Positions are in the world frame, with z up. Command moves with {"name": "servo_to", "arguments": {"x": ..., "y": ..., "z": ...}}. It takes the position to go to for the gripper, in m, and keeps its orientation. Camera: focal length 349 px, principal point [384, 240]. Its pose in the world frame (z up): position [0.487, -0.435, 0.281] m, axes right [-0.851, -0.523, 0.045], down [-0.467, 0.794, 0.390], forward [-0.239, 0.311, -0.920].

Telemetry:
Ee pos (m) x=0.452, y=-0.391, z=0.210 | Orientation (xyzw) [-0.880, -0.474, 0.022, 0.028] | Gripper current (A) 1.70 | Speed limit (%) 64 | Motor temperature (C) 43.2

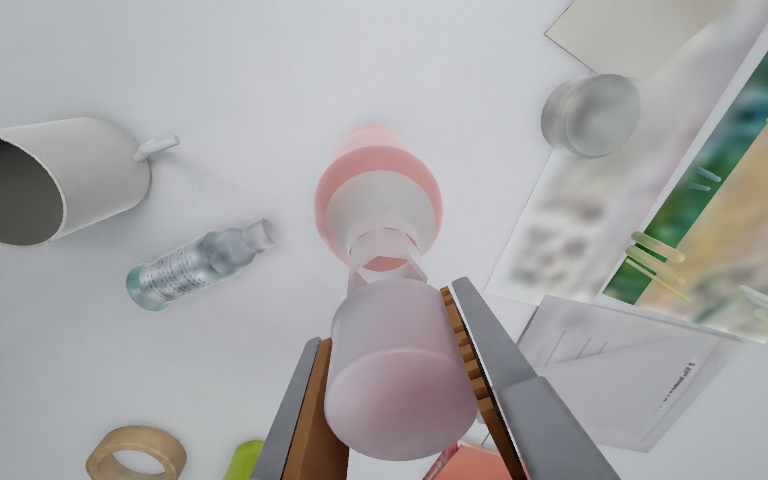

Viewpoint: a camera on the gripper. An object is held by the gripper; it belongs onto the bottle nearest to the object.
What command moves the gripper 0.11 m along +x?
{"name": "servo_to", "arguments": {"x": 0.562, "y": -0.391, "z": 0.210}}
